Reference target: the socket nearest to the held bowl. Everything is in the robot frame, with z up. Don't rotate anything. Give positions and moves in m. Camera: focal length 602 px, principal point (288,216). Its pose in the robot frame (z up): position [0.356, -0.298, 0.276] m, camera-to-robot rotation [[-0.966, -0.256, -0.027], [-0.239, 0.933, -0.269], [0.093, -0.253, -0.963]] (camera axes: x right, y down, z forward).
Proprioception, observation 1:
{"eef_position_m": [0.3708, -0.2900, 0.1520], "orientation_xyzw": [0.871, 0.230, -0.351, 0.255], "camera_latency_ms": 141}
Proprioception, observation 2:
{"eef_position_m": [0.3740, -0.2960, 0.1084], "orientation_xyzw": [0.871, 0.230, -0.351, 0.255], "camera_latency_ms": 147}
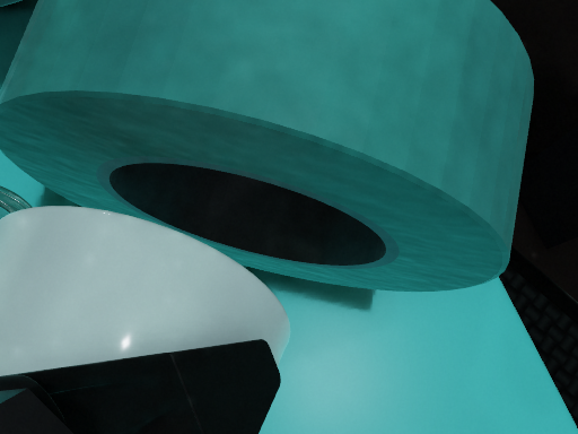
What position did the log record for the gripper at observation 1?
[0.3708, -0.2900, 0.1520]
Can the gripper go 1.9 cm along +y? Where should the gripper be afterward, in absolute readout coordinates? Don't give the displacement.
[0.3740, -0.2770, 0.1084]
